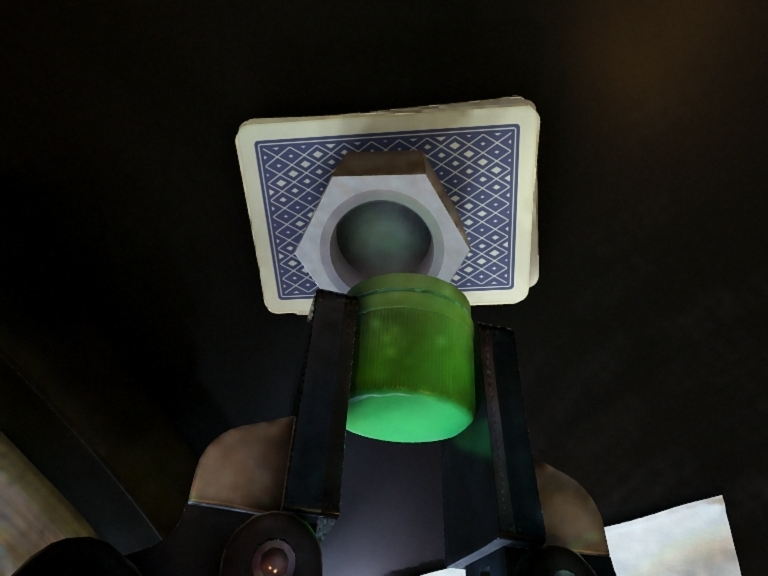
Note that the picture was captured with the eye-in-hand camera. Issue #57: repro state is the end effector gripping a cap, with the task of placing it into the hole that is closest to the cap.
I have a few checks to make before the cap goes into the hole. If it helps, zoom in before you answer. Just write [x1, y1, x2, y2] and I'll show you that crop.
[250, 160, 580, 490]
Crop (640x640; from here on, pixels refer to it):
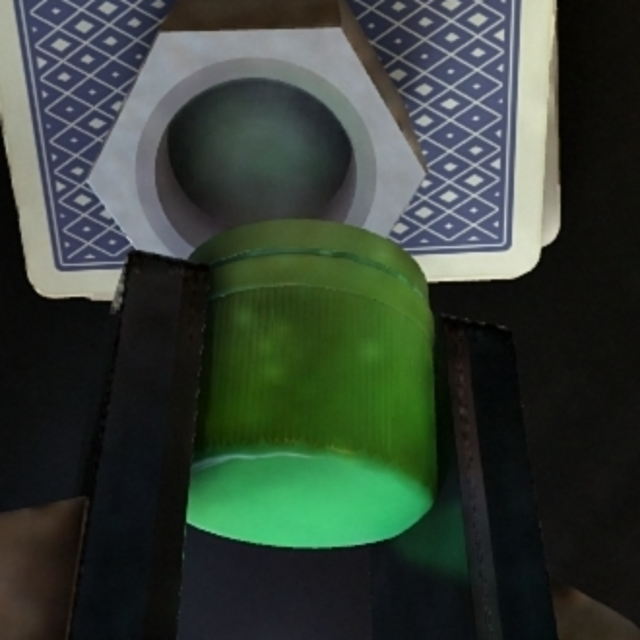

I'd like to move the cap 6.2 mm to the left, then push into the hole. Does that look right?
Not yet. Swing the cap's rear end 32 degrees nearer to the camera, pivoting on its leading end. Then make that move, and slide it straight in.

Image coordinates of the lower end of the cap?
(302, 290)

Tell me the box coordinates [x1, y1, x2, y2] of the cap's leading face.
[179, 217, 428, 349]

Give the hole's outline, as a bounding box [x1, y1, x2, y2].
[154, 77, 356, 269]

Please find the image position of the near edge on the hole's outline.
(260, 77)

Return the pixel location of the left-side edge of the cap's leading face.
(178, 282)

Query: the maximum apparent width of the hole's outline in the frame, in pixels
202

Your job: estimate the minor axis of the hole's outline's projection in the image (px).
191

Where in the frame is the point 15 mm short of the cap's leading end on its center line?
(297, 427)

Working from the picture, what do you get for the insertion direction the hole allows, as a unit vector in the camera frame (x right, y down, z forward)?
[0.04, -0.40, 0.92]

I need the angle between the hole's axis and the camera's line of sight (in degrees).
20

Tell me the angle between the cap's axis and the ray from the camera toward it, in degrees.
58

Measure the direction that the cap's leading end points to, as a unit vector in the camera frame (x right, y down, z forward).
[0.06, -0.83, 0.56]

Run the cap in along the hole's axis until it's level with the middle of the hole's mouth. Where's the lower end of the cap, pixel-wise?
(302, 178)

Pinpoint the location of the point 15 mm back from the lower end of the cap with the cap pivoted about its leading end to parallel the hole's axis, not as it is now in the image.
(302, 365)

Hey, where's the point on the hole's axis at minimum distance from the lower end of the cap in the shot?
(241, 287)
